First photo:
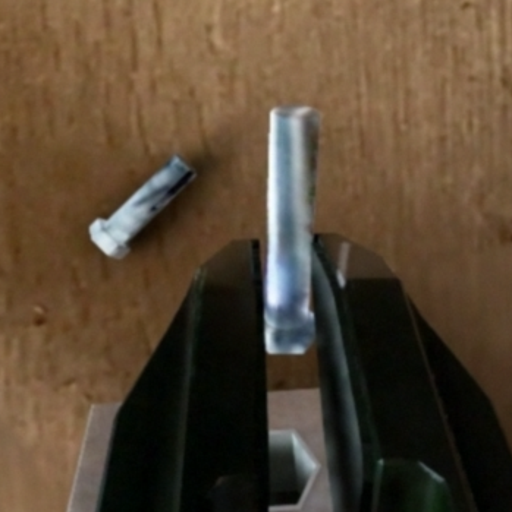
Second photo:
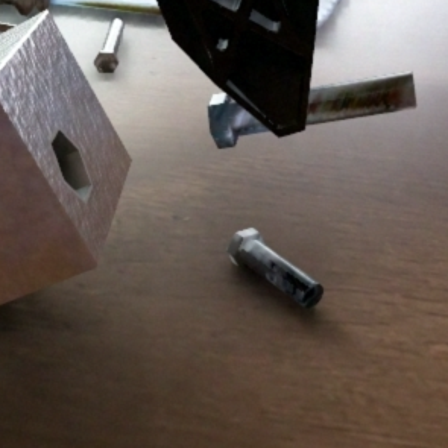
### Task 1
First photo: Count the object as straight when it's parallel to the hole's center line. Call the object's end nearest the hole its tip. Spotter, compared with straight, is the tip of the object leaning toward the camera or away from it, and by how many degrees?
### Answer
Toward the camera, 12.2°
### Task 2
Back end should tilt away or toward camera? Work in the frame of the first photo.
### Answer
toward
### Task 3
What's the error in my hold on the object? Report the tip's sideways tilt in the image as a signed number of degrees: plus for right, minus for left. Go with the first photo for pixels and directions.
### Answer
-7.2°
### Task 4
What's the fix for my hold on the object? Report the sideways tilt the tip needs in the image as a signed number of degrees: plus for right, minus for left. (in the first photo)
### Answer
7.2°
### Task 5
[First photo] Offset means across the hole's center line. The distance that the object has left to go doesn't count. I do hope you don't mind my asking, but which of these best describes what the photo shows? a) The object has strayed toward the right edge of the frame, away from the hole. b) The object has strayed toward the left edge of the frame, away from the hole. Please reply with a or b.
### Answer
a
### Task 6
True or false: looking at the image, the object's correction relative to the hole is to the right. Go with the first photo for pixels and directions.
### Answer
False
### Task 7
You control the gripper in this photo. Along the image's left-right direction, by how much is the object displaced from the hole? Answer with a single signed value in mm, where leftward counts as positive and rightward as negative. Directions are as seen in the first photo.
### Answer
-5 mm
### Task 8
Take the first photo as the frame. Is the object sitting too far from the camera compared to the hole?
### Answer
Yes
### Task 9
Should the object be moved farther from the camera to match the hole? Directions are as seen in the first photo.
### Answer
No
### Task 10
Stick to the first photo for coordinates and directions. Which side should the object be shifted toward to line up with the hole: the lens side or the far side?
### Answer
the lens side
